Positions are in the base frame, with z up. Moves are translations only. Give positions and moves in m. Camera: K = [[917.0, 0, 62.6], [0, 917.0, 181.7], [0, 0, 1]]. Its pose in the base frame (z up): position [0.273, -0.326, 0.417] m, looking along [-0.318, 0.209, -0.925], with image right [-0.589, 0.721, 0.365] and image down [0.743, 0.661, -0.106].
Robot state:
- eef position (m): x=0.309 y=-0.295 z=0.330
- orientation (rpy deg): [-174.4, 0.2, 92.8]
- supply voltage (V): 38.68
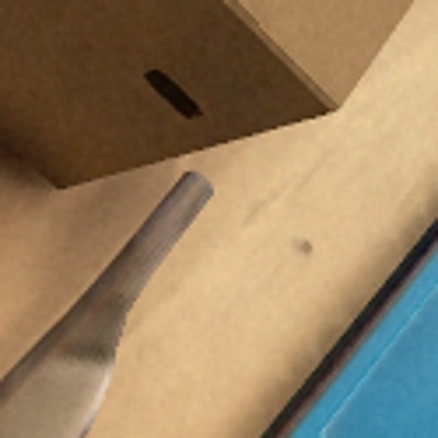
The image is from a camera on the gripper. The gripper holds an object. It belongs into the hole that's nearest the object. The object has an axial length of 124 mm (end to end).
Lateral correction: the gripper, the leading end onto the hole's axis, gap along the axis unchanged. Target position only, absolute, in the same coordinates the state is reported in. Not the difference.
x=0.309 y=-0.303 z=0.331
